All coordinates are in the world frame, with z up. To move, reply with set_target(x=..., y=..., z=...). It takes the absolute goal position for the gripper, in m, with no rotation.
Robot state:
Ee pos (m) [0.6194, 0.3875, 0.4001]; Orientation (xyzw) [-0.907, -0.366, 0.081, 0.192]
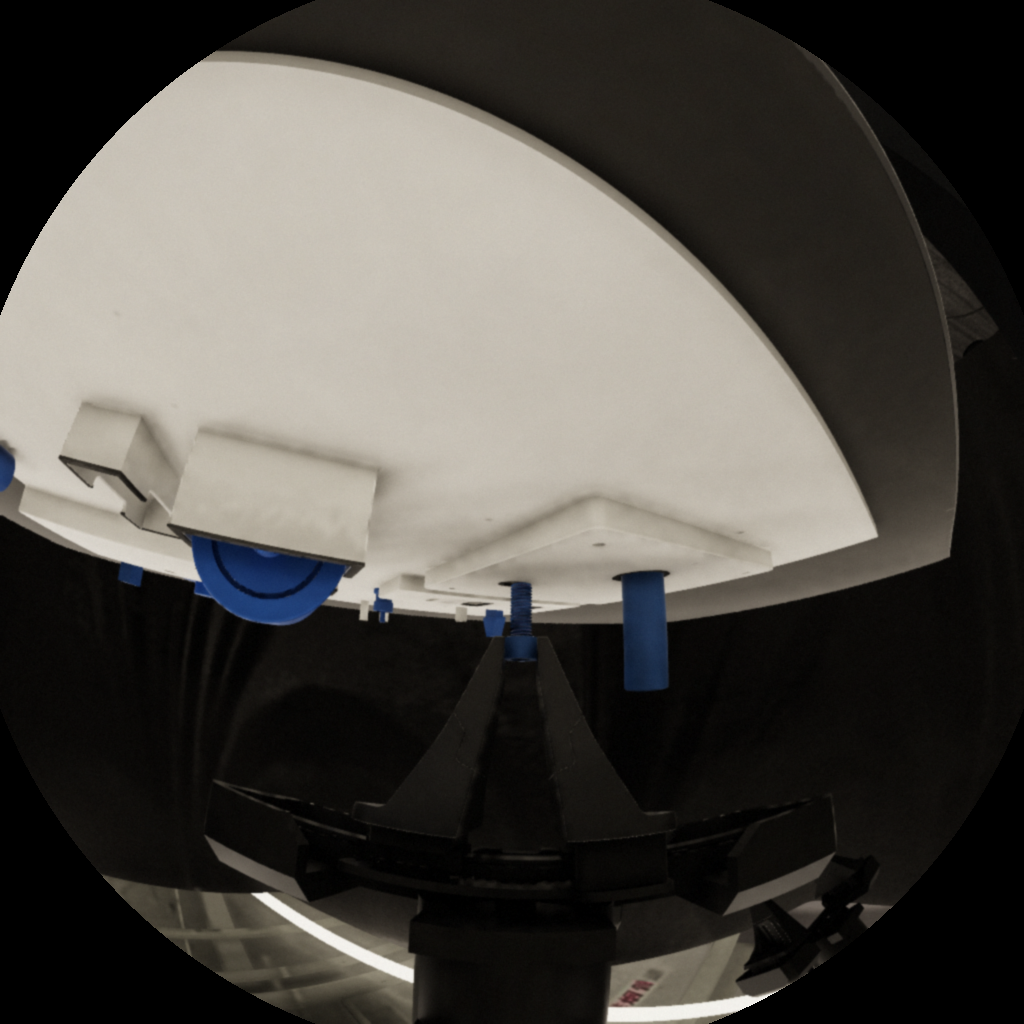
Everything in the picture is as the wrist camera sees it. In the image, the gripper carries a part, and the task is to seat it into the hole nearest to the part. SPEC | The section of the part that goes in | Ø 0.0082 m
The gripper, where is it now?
[0.6194, 0.3875, 0.4001]
